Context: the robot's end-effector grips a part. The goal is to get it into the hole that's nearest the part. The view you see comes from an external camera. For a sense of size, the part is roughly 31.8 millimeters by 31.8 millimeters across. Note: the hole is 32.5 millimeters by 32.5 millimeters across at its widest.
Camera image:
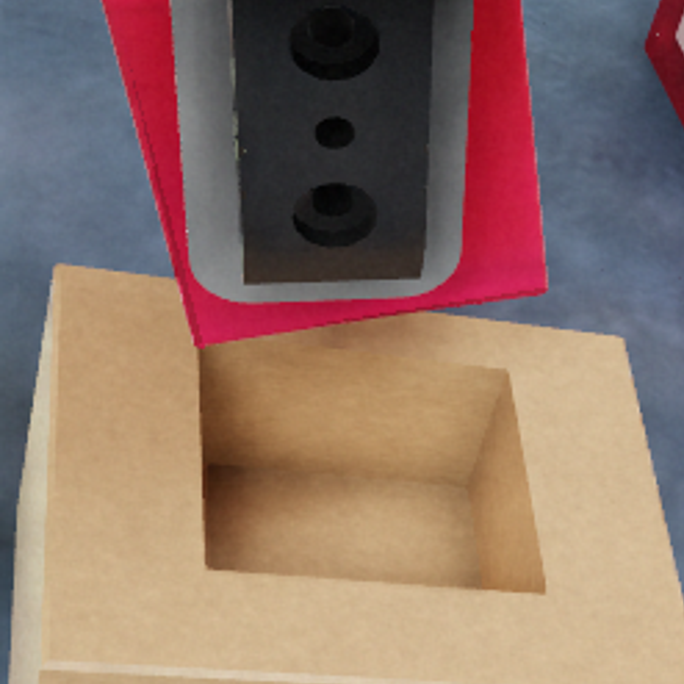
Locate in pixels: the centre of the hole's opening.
x=369, y=461
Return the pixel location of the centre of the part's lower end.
x=353, y=213
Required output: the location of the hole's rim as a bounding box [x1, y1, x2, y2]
[197, 332, 547, 594]
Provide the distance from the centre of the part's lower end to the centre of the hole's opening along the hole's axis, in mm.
22.6
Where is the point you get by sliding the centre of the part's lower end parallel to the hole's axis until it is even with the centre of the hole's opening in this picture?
x=307, y=384
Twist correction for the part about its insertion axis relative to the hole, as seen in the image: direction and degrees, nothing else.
clockwise 3°
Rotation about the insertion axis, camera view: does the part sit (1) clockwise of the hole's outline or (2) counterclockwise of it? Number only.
2
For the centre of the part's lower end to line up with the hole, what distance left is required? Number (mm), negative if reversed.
-7.9
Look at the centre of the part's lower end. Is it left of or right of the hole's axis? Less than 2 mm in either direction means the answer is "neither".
Left
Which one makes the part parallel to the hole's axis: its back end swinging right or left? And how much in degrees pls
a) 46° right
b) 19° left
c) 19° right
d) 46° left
c
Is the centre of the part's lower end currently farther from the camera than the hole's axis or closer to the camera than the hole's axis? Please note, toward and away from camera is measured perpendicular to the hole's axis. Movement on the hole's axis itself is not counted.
Farther
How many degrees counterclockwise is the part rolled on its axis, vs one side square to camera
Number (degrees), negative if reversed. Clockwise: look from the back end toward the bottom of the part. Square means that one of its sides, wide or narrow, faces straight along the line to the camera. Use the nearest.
1
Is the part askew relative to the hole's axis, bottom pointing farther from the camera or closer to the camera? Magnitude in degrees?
5° farther
